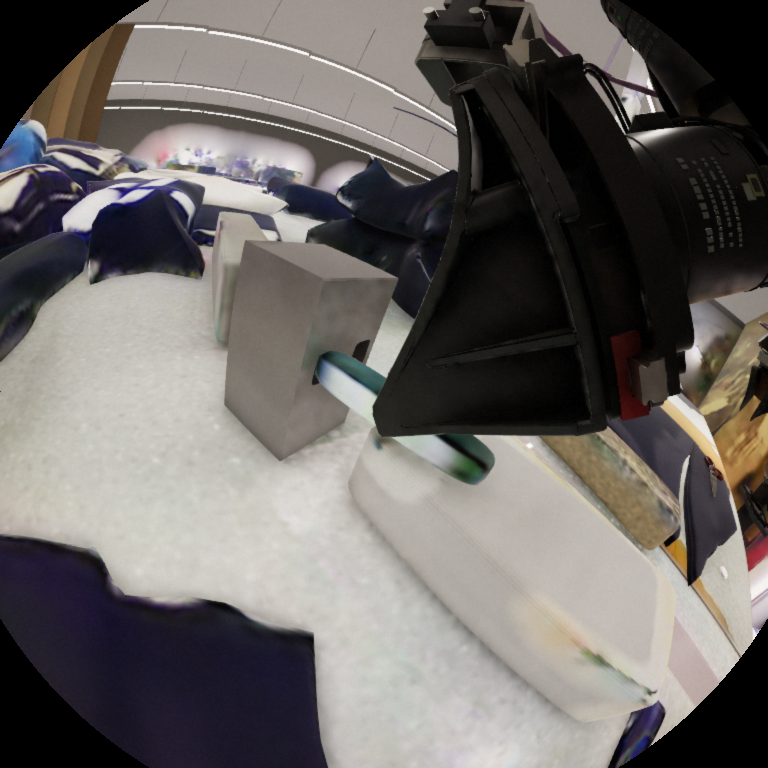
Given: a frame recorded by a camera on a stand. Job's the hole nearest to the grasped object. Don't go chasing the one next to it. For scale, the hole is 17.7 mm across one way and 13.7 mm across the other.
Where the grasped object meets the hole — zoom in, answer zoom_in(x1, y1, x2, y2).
zoom_in(280, 300, 390, 410)
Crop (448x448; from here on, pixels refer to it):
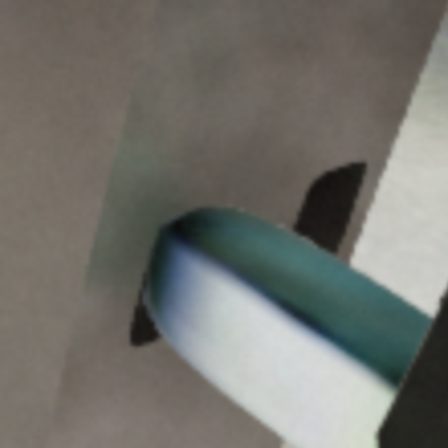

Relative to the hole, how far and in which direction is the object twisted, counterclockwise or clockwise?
It's twisted 5° counterclockwise.

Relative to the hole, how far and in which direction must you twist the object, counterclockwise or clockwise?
Twist it 5° clockwise.

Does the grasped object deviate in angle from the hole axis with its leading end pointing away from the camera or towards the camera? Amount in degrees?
2 degrees towards

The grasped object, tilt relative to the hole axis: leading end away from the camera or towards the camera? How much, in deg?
2 degrees towards

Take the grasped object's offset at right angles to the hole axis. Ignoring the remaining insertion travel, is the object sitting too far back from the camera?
No.

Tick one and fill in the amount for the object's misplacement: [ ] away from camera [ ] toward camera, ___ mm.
Toward camera, 8 mm
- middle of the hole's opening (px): (180, 275)
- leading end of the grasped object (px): (166, 248)
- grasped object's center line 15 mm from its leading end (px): (270, 319)
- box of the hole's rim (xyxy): [122, 198, 238, 354]
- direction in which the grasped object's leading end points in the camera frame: [-0.80, -0.53, 0.29]
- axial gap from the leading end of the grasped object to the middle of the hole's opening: 1 mm
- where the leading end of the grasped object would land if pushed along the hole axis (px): (158, 242)
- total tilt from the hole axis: 2 degrees
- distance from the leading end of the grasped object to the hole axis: 8 mm
